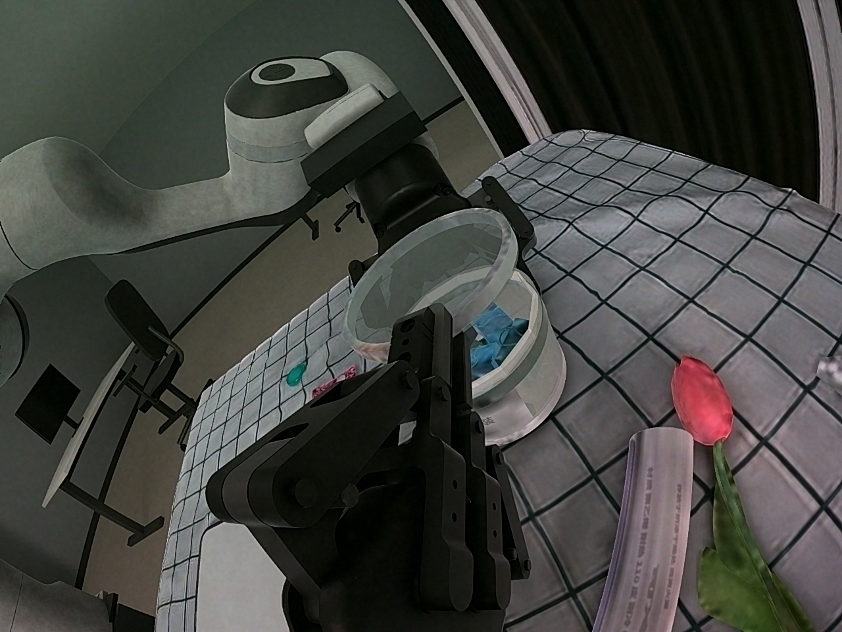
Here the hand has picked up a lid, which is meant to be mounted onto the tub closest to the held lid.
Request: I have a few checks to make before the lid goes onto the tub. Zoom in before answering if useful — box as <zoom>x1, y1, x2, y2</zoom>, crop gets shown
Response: <zoom>390, 180, 680, 470</zoom>
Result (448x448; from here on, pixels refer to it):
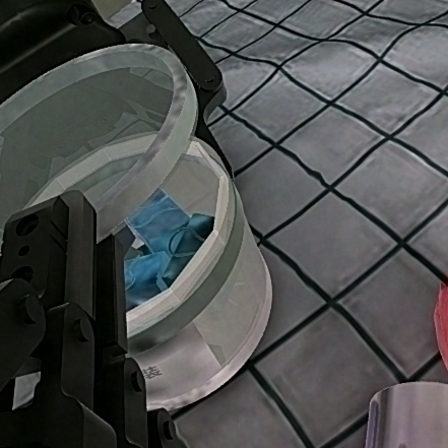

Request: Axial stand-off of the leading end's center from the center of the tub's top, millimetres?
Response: 33.9 mm

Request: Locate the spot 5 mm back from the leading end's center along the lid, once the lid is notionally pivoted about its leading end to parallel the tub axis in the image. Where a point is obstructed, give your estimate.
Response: [51, 149]

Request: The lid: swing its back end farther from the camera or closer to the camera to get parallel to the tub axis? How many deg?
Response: 1 deg closer

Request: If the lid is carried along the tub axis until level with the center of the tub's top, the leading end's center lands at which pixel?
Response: [107, 224]

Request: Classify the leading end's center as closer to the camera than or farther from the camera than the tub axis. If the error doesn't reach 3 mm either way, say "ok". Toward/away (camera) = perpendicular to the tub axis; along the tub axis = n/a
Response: ok

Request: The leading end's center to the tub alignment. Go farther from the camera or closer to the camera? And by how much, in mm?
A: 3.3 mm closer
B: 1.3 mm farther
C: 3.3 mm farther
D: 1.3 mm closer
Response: B

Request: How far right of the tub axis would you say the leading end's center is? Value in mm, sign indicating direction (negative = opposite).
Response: +0.2

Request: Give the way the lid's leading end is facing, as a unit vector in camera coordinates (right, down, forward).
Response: [0.54, 0.65, 0.53]

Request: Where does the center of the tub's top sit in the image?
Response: [105, 222]

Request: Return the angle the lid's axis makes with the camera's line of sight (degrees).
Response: 61

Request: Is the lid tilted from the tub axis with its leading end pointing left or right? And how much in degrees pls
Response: 0 deg

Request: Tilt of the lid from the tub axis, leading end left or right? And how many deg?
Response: 0 deg

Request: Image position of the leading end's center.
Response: [59, 160]

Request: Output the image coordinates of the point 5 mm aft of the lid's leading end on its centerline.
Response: [51, 149]
